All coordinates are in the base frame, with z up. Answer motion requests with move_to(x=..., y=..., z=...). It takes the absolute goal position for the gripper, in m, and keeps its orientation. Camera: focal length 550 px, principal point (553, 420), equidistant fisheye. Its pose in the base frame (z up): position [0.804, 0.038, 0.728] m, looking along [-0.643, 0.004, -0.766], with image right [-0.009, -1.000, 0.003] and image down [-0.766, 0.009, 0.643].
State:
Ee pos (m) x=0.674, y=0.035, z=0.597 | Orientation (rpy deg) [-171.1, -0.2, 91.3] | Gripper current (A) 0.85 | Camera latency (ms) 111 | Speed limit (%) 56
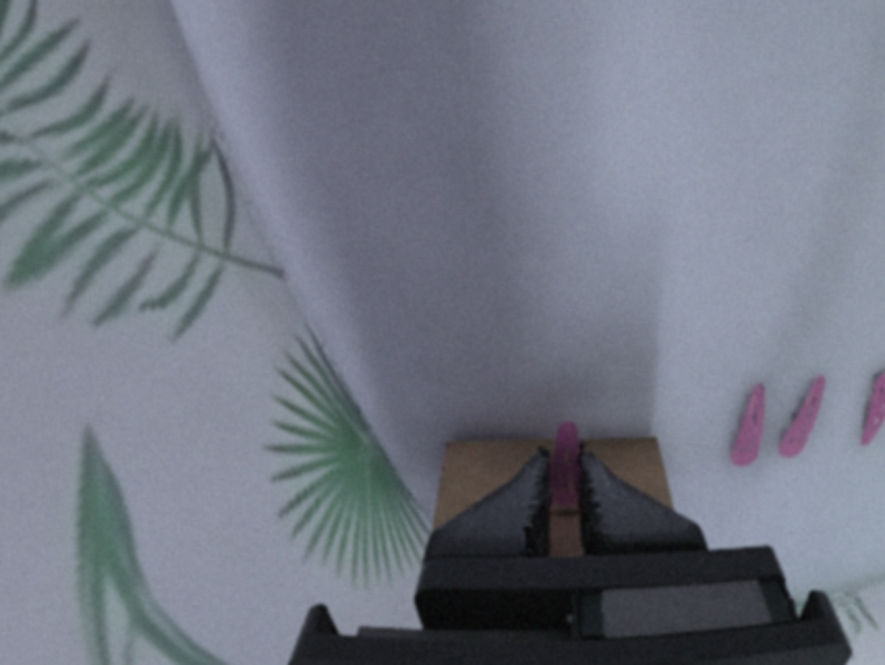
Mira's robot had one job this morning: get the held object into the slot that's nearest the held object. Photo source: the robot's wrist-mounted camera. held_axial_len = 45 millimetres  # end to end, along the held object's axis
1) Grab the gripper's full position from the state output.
x=0.674, y=0.035, z=0.597
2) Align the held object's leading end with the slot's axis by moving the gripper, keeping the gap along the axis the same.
move_to(x=0.674, y=0.035, z=0.595)
